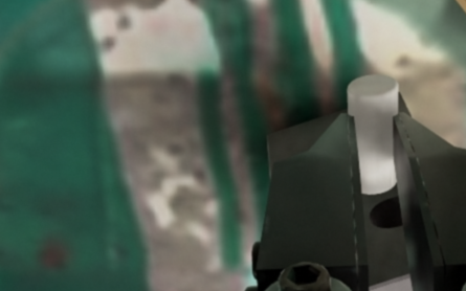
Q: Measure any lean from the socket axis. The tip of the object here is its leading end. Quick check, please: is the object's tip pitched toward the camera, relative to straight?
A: No
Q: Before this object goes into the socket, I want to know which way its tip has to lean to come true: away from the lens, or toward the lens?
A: Toward the lens
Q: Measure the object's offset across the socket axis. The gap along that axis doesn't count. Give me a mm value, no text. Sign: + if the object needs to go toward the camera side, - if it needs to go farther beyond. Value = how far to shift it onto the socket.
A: -2
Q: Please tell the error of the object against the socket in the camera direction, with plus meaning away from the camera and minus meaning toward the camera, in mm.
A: -2 mm
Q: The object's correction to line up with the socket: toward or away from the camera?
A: Away
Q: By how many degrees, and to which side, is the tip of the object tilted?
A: 11° to the left
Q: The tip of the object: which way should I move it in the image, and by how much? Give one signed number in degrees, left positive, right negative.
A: -11°
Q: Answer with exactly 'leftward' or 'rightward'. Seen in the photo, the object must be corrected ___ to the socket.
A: rightward
